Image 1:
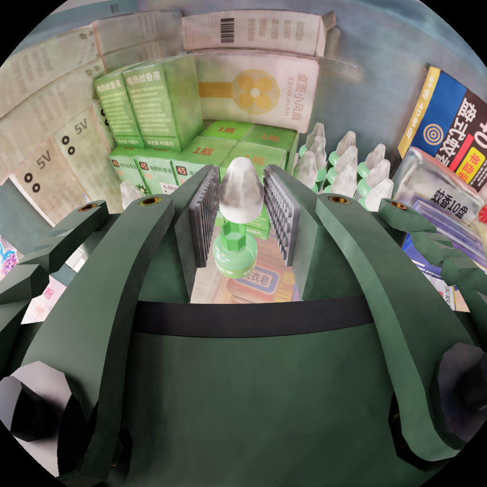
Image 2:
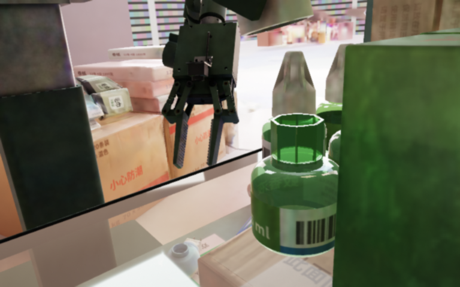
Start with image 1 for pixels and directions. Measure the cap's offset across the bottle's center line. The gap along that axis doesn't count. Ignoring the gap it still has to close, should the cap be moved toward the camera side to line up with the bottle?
No

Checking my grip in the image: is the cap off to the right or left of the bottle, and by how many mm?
Right, 6 mm

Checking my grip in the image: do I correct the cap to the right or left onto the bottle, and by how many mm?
Left, 6 mm

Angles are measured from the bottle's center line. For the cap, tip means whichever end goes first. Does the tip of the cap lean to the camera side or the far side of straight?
It leans to the far side, by 13°.

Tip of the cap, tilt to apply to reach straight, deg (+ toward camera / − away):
13°

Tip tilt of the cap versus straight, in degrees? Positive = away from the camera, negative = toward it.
+13°
